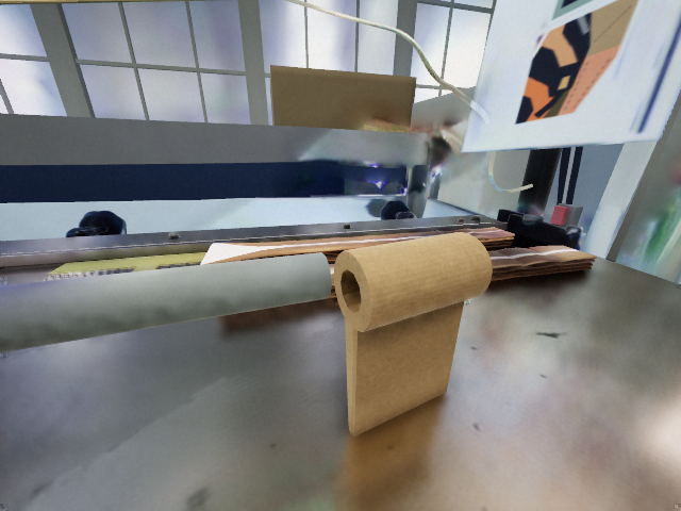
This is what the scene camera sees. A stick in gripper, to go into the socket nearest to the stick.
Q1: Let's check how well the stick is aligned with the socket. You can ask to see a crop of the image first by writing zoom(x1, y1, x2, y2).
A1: zoom(120, 100, 480, 460)
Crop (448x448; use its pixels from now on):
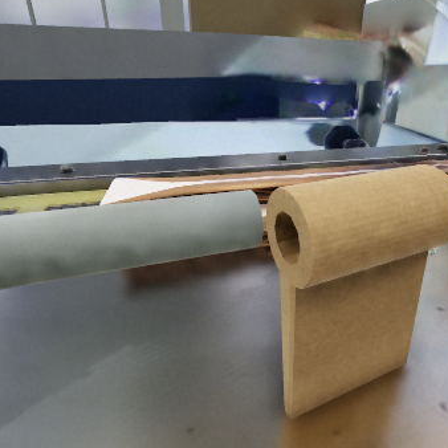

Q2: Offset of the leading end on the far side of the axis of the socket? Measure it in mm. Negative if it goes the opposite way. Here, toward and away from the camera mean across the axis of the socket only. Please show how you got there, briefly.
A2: Leading end at [254, 218], socket at [286, 237]
Gap along the axis ≈ 9.0 mm
Pushed straight in, it lands at [289, 211]
Its miss has a component of 8.6 px closer to the camera
Scale that way ≈ 1.75 px/mm
Offset = 8.6 / 1.75 = 4.9 mm
Answer: -4.9

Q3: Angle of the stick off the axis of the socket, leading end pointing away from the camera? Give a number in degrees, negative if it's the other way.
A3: -3

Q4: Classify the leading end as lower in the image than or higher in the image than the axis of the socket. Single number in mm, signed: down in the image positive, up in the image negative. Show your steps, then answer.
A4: Leading end at [254, 218], socket at [286, 237]
Gap along the axis ≈ 9.0 mm
Pushed straight in, it lands at [289, 211]
Its miss has a component of 25.1 px up in the image
Scale that way ≈ 4.18 px/mm
Offset = 25.1 / 4.18 = 6.0 mm
Answer: -6.0

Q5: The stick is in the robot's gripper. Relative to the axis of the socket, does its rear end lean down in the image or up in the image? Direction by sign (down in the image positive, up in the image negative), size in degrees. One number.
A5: -4

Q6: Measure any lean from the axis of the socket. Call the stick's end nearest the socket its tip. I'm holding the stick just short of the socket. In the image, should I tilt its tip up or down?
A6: Up
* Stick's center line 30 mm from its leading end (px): [105, 238]
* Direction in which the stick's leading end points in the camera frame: [0.94, -0.10, 0.34]
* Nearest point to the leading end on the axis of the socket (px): [252, 245]
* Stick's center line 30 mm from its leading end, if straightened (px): [105, 247]
